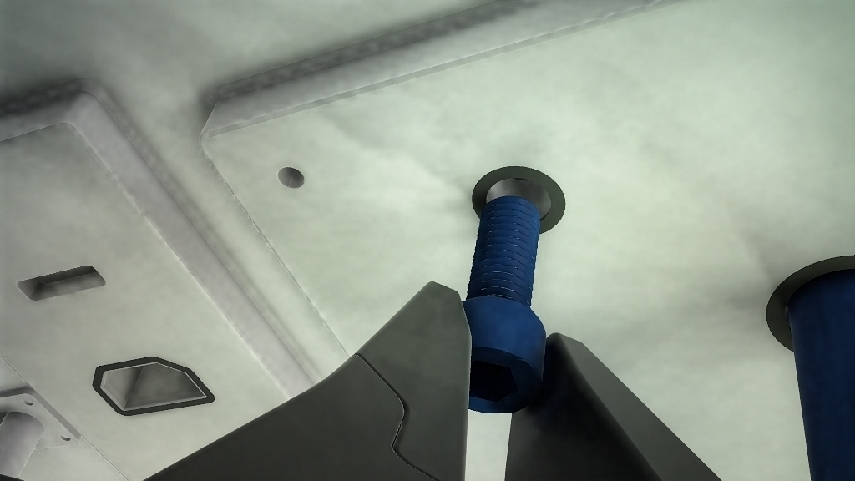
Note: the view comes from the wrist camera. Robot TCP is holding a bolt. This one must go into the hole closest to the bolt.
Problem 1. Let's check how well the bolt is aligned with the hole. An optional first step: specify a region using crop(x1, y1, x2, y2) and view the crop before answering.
crop(390, 140, 640, 390)
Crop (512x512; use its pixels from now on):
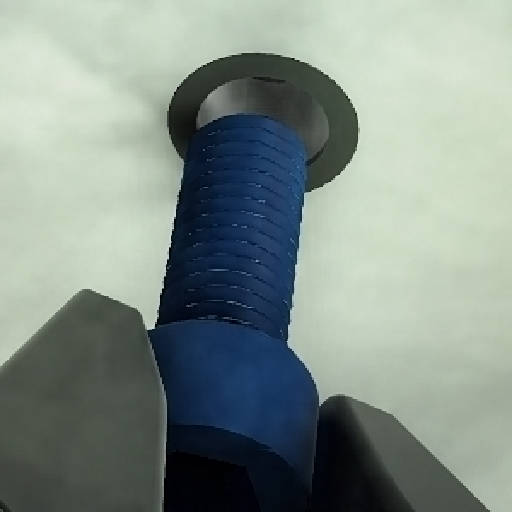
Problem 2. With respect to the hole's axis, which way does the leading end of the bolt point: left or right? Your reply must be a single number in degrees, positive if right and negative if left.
0
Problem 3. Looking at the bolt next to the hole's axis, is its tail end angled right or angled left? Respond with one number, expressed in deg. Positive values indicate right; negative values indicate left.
0
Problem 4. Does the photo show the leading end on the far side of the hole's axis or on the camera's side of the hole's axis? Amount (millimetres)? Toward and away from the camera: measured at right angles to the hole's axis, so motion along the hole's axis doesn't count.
far side, 2 mm
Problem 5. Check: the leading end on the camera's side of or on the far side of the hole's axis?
far side
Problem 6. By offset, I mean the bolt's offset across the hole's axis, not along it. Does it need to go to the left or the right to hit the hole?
right
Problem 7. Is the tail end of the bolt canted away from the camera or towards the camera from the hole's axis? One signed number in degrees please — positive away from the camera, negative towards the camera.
1
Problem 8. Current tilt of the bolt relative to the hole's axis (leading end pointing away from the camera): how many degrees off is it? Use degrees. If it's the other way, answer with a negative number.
-1
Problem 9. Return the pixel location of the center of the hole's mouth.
(262, 128)
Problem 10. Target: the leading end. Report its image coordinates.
(247, 158)
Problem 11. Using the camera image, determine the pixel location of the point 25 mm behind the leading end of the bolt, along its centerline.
(204, 450)
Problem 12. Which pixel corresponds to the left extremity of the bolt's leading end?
(186, 149)
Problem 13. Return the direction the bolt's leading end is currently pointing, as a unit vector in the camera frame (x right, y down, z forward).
[0.16, -0.69, 0.70]
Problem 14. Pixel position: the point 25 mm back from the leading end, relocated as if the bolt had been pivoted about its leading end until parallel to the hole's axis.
(203, 447)
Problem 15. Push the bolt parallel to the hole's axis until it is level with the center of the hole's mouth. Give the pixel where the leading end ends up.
(249, 143)
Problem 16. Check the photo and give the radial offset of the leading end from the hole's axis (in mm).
2 mm
